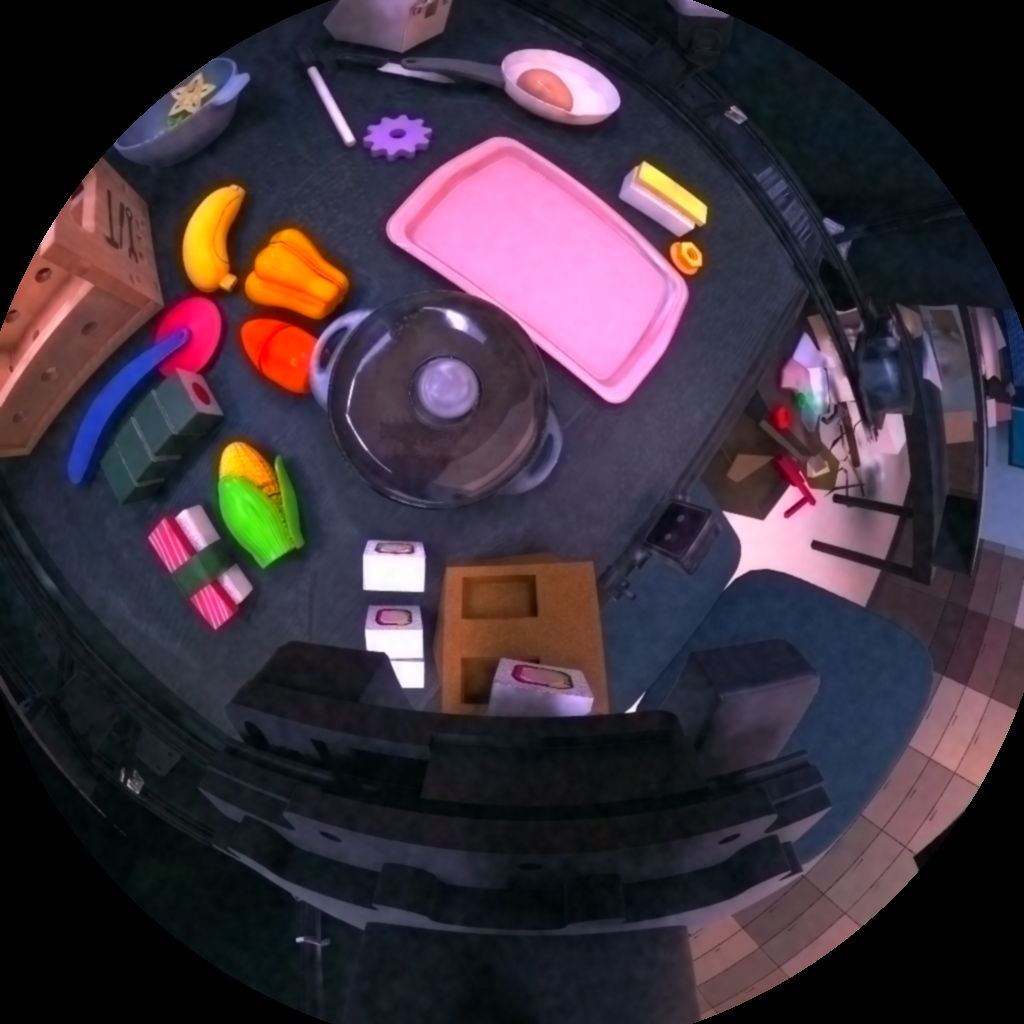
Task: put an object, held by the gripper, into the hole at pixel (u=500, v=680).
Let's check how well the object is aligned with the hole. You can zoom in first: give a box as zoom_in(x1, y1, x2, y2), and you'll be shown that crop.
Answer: zoom_in(400, 540, 680, 820)
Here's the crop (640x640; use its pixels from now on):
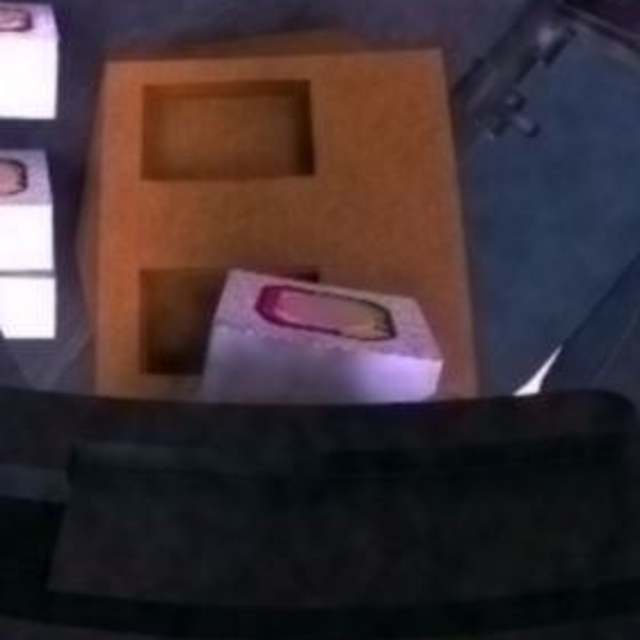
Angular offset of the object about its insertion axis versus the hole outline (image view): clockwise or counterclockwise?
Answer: clockwise
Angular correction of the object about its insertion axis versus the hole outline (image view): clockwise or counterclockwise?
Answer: counterclockwise
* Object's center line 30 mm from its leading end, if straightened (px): (318, 319)
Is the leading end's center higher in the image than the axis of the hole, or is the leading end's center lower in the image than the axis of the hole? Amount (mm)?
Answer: Lower, 4 mm
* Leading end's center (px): (313, 334)
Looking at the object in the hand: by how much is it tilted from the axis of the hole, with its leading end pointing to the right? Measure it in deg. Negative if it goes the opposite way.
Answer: +1
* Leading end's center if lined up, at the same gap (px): (227, 316)
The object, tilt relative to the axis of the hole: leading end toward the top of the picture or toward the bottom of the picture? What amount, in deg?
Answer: Up, 24°
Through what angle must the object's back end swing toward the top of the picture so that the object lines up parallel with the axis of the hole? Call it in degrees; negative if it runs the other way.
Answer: +24
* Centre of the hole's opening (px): (230, 320)
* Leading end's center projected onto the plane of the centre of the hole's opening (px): (312, 337)
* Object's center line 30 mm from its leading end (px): (315, 390)
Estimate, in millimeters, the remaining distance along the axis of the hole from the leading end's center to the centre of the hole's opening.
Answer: Can't tell exactly from nearly end-on: roughly 6 to 26 mm. A look from the side would settle it.
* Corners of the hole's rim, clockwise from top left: (139, 267), (320, 262), (326, 372), (138, 375)
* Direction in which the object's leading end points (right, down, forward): [0.05, 0.14, 0.99]
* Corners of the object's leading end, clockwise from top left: (230, 268), (415, 298), (393, 394), (212, 364)
